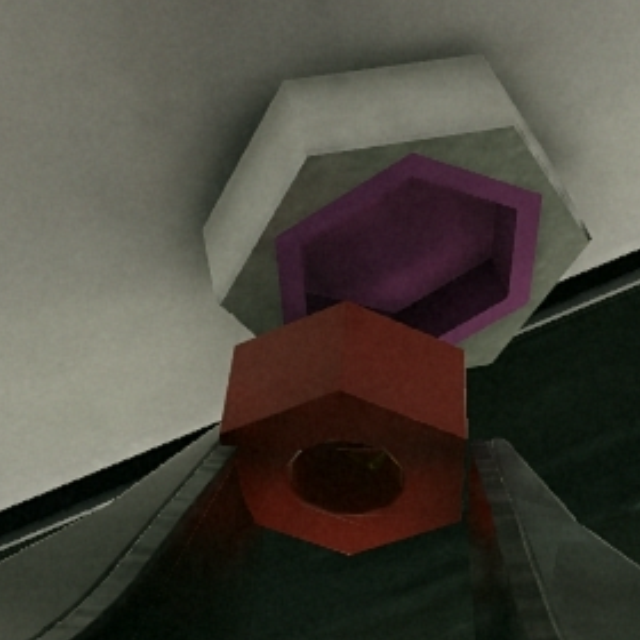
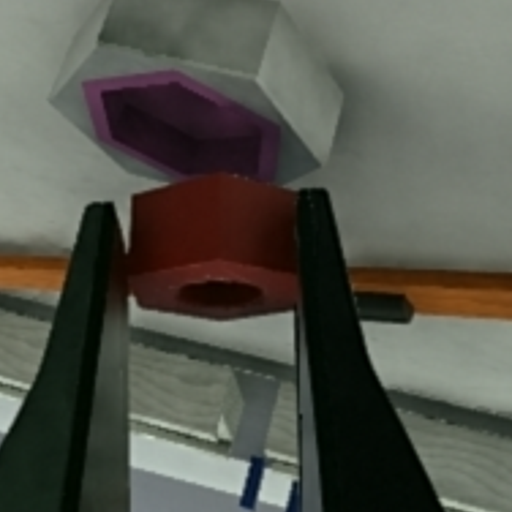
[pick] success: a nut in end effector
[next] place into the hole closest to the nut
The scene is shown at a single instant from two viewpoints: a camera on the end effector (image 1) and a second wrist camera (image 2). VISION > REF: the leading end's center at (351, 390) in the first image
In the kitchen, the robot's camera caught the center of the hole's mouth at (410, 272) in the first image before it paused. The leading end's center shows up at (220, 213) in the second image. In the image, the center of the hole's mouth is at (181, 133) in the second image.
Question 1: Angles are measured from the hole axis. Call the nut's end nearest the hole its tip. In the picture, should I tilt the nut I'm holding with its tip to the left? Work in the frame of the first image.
Yes
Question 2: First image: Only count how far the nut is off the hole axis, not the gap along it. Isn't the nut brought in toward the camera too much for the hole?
No
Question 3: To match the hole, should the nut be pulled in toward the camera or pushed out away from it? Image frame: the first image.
Pulled in
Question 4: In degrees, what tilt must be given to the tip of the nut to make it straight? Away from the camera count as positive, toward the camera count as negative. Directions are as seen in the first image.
-4°
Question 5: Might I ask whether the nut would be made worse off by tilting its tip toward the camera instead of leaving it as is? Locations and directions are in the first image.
No
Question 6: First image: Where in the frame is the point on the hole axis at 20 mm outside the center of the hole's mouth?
(449, 384)
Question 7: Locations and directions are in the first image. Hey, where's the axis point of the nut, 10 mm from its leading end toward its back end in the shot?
(346, 453)
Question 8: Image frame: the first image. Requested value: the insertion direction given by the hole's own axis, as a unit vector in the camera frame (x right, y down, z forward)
[-0.24, -0.72, 0.65]
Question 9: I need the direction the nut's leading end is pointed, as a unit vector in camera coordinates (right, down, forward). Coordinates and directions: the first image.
[0.02, -0.73, 0.69]
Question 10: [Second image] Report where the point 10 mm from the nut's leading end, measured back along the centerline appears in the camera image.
(220, 271)
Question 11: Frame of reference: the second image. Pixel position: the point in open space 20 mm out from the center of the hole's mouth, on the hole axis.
(148, 234)
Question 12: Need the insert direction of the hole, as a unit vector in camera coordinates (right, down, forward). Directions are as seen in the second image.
[0.29, -0.88, 0.37]
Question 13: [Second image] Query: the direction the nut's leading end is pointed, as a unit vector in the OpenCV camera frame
[0.03, -0.93, 0.38]
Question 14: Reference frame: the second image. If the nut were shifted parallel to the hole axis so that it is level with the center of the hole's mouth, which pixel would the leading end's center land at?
(244, 136)
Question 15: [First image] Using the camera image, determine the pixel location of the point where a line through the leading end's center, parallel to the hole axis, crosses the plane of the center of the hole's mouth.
(328, 307)
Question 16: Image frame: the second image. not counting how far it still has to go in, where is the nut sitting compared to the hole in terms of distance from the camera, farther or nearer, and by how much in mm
nearer, 5.8 mm
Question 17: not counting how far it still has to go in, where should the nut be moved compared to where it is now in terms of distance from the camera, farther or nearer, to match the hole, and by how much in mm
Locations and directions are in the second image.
farther, 5.8 mm
